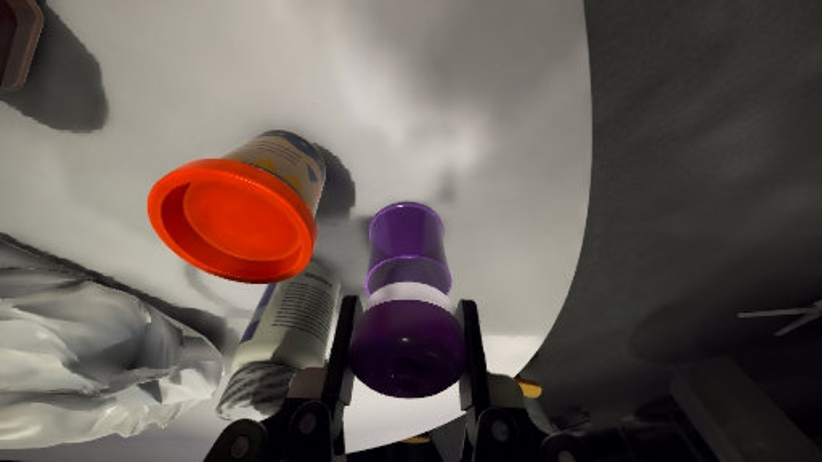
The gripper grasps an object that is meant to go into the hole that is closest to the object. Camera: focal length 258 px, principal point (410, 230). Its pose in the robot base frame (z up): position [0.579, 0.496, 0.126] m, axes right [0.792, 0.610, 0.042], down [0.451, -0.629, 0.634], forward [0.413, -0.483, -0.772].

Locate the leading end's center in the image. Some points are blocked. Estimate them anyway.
(409, 313)
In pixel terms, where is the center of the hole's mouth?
(408, 286)
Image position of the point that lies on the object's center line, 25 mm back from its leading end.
(406, 368)
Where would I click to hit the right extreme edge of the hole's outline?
(449, 284)
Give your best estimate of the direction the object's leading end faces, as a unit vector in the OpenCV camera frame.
[0.03, -0.56, 0.83]
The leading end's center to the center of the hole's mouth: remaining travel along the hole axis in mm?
15.7 mm
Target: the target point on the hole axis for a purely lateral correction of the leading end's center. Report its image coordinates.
(410, 313)
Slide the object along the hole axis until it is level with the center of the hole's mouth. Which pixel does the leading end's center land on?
(408, 285)
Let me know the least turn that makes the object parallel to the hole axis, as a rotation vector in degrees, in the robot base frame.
[2, 7, 0]
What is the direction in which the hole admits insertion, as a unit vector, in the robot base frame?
[0.00, 0.00, -1.00]
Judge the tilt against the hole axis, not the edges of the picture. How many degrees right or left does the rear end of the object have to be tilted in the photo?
4° right.
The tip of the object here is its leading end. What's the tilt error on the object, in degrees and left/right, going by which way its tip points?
4° right
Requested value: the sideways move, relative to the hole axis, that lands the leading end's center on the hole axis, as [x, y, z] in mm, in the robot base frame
[0.3, 0.1, 0.0]
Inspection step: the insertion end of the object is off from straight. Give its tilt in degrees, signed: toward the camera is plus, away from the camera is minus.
-5°
